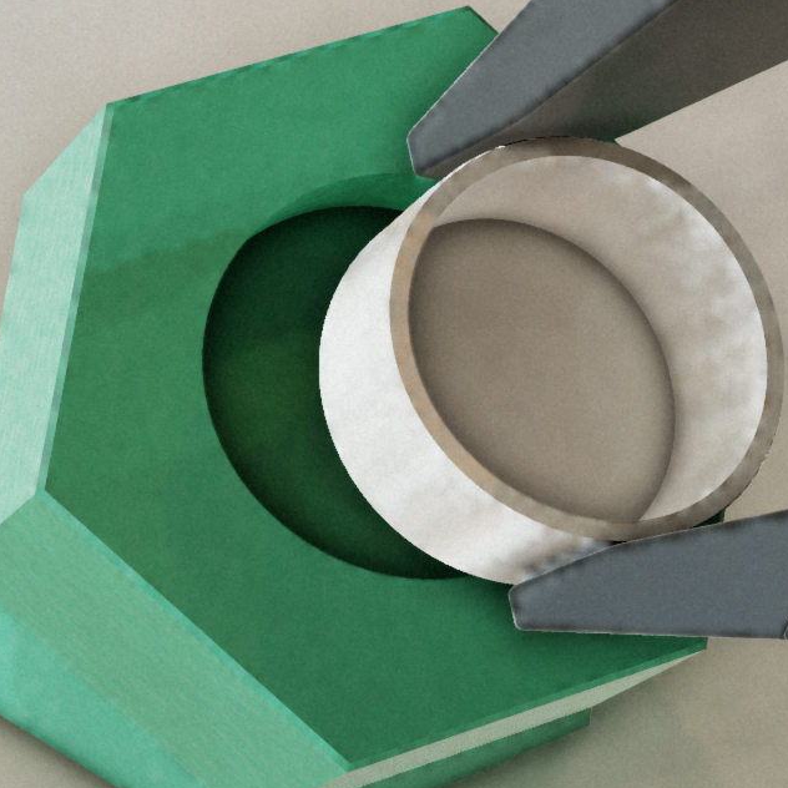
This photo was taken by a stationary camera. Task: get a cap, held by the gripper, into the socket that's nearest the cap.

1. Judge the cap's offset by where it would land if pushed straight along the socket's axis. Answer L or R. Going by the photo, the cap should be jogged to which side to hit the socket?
L
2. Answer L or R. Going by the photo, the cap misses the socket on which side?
R
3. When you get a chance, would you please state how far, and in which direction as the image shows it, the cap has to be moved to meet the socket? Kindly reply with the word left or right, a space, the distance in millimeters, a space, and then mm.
left 5.7 mm
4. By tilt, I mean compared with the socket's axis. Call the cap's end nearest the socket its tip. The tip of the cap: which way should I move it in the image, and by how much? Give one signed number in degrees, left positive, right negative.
-6°
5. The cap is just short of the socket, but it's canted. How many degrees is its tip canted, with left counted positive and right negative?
+6°
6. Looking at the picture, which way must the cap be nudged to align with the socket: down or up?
Up
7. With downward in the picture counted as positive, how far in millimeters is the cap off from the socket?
+3.8 mm
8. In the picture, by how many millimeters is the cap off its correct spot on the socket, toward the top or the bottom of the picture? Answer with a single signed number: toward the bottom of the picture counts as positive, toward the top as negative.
+3.8 mm
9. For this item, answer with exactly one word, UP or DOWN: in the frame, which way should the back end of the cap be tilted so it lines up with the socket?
DOWN
